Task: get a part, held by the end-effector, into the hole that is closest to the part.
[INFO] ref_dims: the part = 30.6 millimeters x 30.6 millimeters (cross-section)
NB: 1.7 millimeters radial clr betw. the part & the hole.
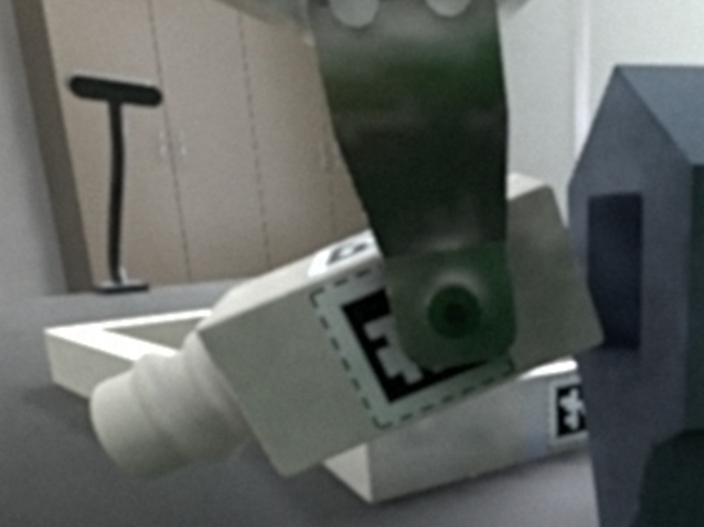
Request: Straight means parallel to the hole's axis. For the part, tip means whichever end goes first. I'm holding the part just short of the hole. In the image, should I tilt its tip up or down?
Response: Down

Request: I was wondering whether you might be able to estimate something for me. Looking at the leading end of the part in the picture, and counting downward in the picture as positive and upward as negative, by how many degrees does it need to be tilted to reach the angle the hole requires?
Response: +20°

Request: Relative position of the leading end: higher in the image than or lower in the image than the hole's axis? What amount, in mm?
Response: 6.2 mm higher

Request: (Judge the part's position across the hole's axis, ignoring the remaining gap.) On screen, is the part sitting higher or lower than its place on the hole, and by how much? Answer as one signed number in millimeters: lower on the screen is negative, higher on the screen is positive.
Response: +6.2 mm

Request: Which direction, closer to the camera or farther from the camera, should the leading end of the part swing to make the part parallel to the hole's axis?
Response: Farther

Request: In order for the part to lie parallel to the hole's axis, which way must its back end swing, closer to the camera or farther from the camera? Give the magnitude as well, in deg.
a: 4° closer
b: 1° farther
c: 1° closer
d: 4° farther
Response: a

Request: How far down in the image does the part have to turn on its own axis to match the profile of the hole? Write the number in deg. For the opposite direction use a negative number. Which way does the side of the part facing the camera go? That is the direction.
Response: -6

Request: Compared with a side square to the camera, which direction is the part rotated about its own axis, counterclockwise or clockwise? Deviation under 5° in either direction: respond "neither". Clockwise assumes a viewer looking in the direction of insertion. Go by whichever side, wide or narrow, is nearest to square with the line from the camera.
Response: Clockwise
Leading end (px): [558, 251]
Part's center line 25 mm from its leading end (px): [438, 302]
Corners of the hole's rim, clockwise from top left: [586, 195], [643, 189], [640, 385], [586, 350]
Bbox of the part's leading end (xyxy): [517, 171, 606, 342]
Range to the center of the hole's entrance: 13.8 cm

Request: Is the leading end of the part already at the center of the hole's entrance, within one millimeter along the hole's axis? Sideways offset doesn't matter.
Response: No
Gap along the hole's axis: 10.6 mm
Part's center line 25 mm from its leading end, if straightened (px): [428, 256]
